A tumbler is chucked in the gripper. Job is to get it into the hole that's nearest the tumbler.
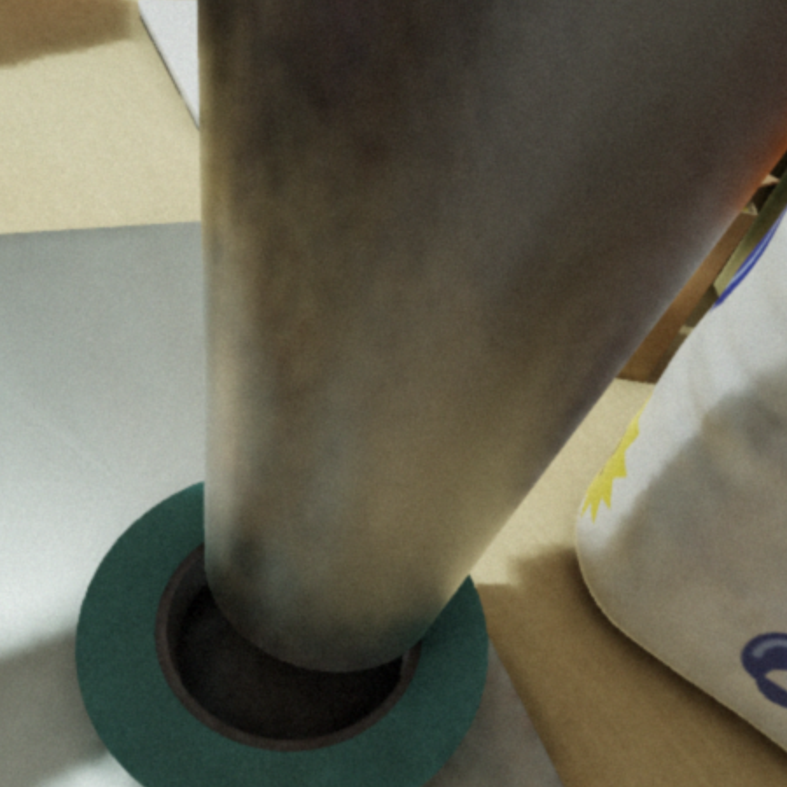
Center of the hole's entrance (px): [293, 621]
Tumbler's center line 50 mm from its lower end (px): [368, 444]
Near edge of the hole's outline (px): [284, 739]
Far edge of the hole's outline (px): [300, 524]
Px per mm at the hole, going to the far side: 2.9
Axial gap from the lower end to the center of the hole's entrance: 6.7 mm
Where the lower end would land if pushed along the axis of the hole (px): [325, 581]
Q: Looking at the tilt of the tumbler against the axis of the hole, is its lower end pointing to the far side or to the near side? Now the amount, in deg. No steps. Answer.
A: Near side, 4°
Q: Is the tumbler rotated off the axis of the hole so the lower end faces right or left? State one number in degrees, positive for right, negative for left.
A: -8
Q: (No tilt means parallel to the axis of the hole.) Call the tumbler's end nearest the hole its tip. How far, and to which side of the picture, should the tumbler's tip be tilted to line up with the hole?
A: 8° to the right
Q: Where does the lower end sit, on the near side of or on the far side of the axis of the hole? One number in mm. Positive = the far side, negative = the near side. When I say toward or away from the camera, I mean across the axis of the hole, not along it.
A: 15.4
